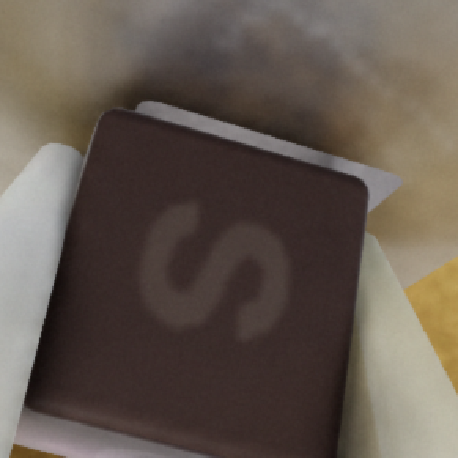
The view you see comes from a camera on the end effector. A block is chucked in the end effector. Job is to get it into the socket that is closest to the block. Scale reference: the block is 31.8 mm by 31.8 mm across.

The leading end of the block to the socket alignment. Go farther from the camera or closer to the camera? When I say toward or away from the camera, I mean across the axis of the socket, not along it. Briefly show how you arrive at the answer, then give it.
Leading end at [211, 182], socket at [239, 186]
Gap along the axis ≈ 2.1 mm
Pushed straight in, it lands at [214, 167]
Its miss has a component of 13.3 px closer to the camera
Scale that way ≈ 3.14 px/mm
Offset = 13.3 / 3.14 = 4.2 mm
=> farther

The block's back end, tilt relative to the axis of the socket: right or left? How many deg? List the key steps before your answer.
Leading end at [211, 182]
30 mm back along its center line: [153, 444]
If it were straight, that would be at [153, 443]
The difference has a component of 0.3 px left
At about 9.36 px/mm, that's 0.3 / 9.36 = 0.0 mm
Its back end leans asin(0.0 / 30) = 0° that way
=> 0 degrees

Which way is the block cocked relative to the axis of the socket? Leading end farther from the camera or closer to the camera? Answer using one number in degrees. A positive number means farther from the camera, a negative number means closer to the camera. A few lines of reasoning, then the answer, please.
Leading end at [211, 182]
30 mm back along its center line: [153, 444]
If it were straight, that would be at [153, 443]
The difference has a component of 1.1 px farther from the camera
At about 1.62 px/mm, that's 1.1 / 1.62 = 0.7 mm
Its back end leans asin(0.7 / 30) = 1° that way, so its leading end points closer to the camera
=> -1

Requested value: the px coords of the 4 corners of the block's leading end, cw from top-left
[106, 96], [375, 175], [293, 250], [74, 188]

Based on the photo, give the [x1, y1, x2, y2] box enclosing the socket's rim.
[97, 96, 409, 256]

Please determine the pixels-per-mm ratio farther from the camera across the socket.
3.1
